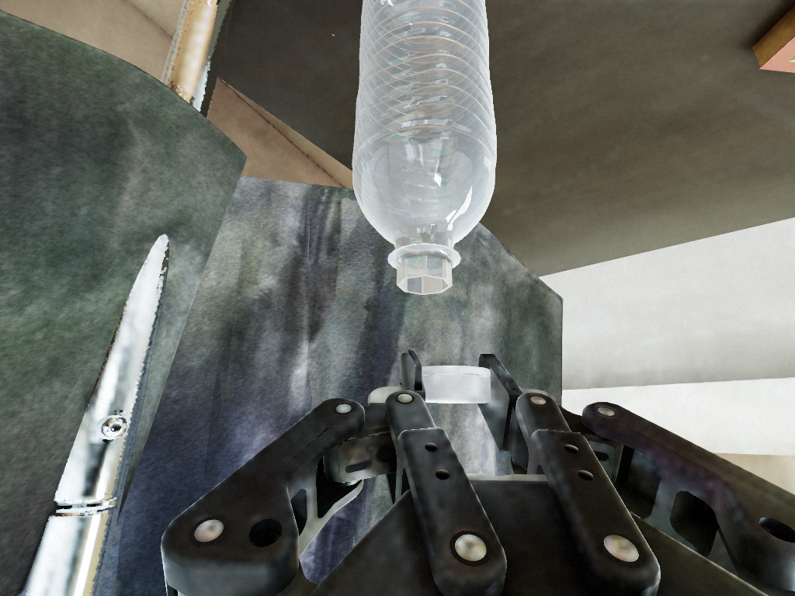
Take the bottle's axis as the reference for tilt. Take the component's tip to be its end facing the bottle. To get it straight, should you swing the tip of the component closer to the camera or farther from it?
farther

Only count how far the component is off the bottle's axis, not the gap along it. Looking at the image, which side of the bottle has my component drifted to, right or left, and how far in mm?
Right, 10.7 mm
